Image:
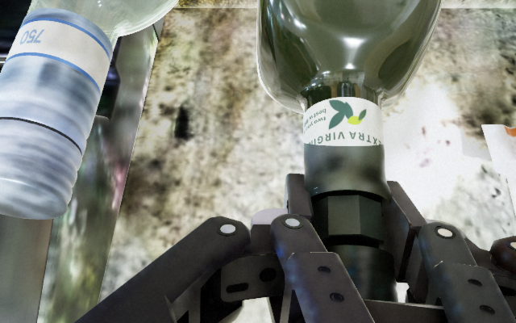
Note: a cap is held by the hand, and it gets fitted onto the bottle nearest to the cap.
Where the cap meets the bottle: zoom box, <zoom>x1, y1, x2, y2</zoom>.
<zoom>290, 190, 420, 320</zoom>
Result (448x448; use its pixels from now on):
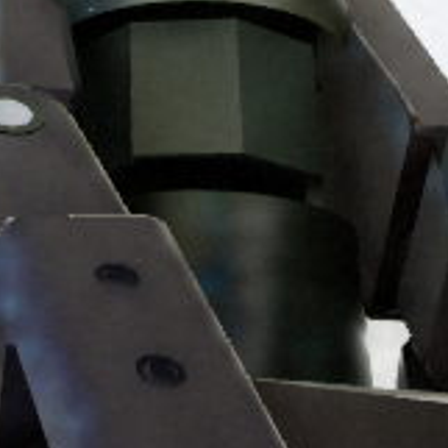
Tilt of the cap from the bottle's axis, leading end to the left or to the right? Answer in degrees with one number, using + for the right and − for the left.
0
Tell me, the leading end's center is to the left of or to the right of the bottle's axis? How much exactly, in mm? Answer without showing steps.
0 mm
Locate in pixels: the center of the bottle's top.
(194,195)
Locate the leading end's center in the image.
(194,239)
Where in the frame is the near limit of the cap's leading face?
(192,189)
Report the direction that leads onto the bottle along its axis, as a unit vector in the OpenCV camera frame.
[0.06, -0.88, 0.48]
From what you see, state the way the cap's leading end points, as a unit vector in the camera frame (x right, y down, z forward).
[0.06, -0.88, 0.48]
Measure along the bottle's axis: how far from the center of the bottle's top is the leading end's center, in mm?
3 mm
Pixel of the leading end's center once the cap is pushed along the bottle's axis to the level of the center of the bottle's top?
(193,205)
